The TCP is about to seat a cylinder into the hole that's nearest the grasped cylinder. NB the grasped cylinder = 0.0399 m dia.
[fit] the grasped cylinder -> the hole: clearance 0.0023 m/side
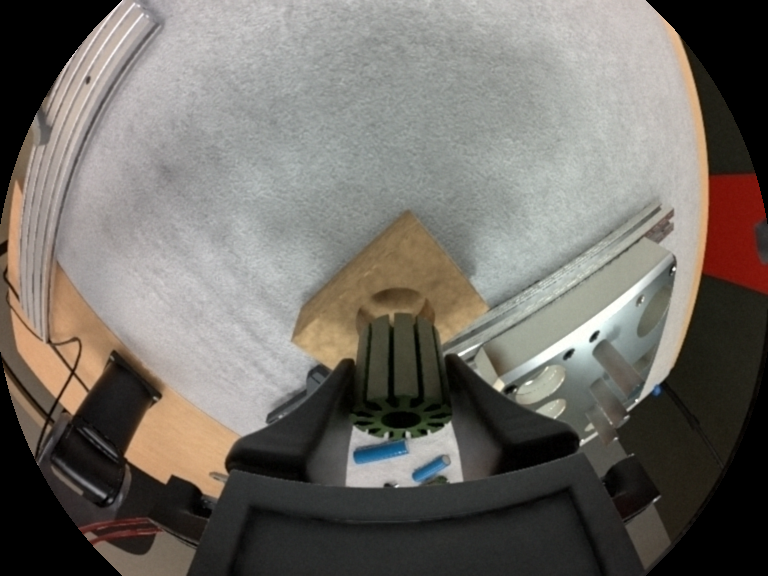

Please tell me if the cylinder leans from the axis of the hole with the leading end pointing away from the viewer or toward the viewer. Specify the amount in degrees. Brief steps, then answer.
If it were straight, the cylinder would be seen about 42° from end-on
It's seen about 47° from end-on
Its back end leans 47 - 42 = 5° away from the viewer, so its leading end points toward the viewer
Final answer: toward, 5 degrees
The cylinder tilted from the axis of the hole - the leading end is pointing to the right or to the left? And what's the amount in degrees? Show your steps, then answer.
Leading end at [399, 342]
30 mm back along its center line: [400, 394]
If it were straight, that would be at [408, 390]
The difference has a component of 9.1 px to the left
At about 2.44 px/mm, that's 9.1 / 2.44 = 3.7 mm
Its back end leans asin(3.7 / 30) = 7° that way, so its leading end points to the right
Final answer: right, 7 degrees
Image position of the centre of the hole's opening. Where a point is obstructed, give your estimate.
[395, 322]
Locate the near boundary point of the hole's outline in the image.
[388, 288]
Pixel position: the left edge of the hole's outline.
[356, 330]
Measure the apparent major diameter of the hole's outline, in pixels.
80 px
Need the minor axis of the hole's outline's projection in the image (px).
64 px
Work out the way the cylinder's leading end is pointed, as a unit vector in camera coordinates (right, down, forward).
[0.02, -0.57, 0.82]
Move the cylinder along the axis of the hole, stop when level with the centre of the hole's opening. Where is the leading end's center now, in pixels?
[394, 320]
